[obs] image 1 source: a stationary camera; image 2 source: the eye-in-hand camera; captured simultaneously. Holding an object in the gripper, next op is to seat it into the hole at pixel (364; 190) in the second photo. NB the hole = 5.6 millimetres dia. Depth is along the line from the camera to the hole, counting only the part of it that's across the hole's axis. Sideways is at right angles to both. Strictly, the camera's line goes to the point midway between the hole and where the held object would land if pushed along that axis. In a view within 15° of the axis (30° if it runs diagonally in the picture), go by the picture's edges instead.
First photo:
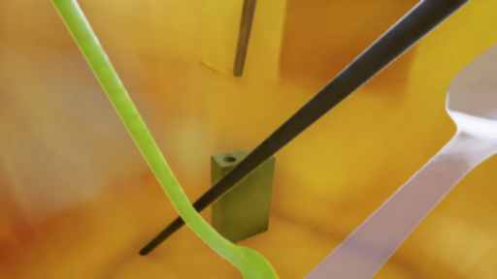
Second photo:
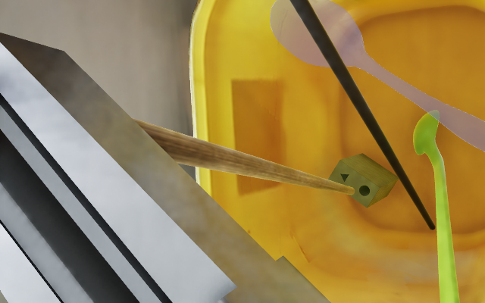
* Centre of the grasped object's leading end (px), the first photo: (236, 77)
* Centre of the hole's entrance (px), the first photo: (229, 159)
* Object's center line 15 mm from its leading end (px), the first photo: (245, 27)
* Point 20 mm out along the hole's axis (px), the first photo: (230, 112)
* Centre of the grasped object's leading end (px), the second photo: (351, 191)
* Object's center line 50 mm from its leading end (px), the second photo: (319, 183)
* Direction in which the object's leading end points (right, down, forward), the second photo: [0.42, 0.13, 0.90]
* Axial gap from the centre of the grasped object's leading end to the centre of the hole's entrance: 33 mm
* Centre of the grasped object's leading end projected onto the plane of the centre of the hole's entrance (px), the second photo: (372, 181)
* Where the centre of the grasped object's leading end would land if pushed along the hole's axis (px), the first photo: (233, 165)
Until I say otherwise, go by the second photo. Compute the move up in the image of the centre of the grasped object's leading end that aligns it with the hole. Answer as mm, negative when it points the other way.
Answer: -2
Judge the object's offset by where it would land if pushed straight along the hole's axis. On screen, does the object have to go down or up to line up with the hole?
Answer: Down
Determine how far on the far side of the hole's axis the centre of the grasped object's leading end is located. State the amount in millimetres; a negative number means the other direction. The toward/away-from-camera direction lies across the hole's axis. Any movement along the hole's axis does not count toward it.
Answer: -6
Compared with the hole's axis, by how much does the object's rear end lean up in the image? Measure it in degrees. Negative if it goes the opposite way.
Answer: +9
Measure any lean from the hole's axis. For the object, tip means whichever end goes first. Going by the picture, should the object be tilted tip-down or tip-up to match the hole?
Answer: tip-up
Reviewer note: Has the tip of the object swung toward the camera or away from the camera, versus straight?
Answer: The tip has swung 9° away from the camera.
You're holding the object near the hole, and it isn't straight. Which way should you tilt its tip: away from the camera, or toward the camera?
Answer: toward
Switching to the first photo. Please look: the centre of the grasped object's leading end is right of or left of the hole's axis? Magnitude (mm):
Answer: Right, 2 mm
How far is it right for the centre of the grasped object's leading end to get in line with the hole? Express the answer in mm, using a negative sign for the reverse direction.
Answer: -2
